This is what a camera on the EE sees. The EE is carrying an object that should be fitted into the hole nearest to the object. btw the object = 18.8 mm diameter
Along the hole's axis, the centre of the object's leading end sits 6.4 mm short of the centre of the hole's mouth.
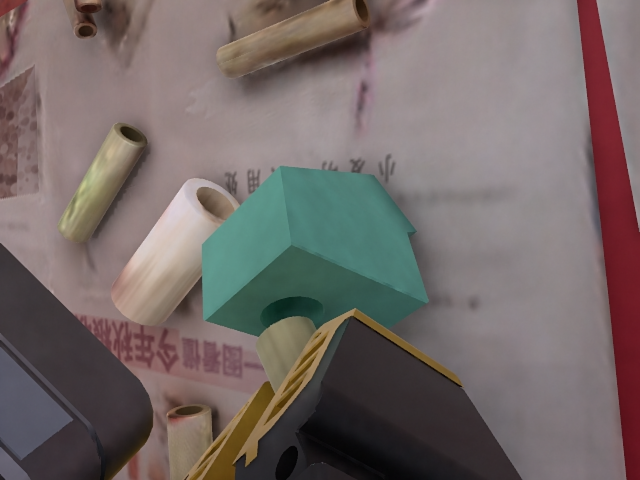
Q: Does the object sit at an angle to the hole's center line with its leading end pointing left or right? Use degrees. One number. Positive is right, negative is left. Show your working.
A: Leading end at (284, 335)
10 mm back along its center line: (297, 362)
If it were straight, that would be at (288, 365)
The difference has a component of 9.5 px right
At about 3.46 px/mm, that's 9.5 / 3.46 = 2.7 mm
Its back end leans asin(2.7 / 10) = 16° that way, so its leading end points left
=> -16
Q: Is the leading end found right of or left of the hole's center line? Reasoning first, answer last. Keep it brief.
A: Leading end at (284, 335), hole at (292, 315)
Gap along the axis ≈ 6.4 mm
Pushed straight in, it lands at (282, 317)
Its miss has a component of 10.6 px left
Scale that way ≈ 3.27 px/mm
Offset = 10.6 / 3.27 = 3.2 mm
=> Left
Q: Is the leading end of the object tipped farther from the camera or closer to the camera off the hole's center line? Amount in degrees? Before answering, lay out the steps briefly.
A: Leading end at (284, 335)
10 mm back along its center line: (297, 362)
If it were straight, that would be at (288, 365)
The difference has a component of 0.3 px closer to the camera
At about 1.65 px/mm, that's 0.3 / 1.65 = 0.2 mm
Its back end leans asin(0.2 / 10) = 1° that way, so its leading end points farther from the camera
=> 1° farther
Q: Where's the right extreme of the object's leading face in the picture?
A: (313, 324)
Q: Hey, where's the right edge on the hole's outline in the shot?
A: (325, 310)
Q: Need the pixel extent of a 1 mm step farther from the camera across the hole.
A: 1.8
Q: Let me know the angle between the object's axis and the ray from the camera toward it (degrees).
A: 60
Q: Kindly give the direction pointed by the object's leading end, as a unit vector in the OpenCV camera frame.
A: [-0.41, -0.68, 0.60]
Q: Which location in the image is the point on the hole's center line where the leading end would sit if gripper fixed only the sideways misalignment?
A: (295, 333)
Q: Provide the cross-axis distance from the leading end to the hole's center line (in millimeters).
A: 3.3
